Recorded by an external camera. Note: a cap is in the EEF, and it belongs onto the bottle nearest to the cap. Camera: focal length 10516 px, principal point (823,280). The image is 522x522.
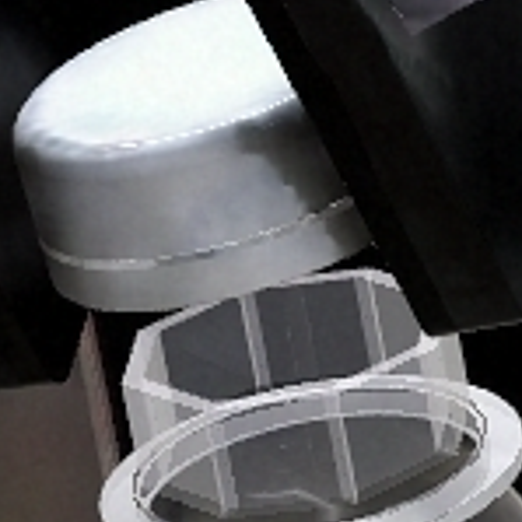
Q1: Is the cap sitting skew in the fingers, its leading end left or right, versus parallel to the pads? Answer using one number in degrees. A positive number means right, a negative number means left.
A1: 0.7
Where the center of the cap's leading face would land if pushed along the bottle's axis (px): (285,361)
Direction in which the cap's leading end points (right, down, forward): [0.29, 0.89, 0.36]
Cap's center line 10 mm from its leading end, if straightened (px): (231,80)
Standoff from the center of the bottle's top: 10.5 mm
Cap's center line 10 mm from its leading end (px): (211,83)

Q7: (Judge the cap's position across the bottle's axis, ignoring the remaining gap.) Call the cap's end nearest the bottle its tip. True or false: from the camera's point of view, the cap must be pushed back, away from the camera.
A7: True

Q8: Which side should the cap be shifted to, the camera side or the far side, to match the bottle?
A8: The far side, 4.2 mm.

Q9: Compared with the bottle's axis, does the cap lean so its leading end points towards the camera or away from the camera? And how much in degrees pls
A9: Towards, 2.5°

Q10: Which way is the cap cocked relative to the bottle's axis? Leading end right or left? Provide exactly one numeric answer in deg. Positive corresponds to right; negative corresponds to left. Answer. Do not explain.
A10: 7.5

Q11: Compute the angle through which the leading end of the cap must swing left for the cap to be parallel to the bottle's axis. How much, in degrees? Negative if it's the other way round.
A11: 7.5
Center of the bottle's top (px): (285,336)
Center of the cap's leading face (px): (257,218)
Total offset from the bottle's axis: 4.2 mm
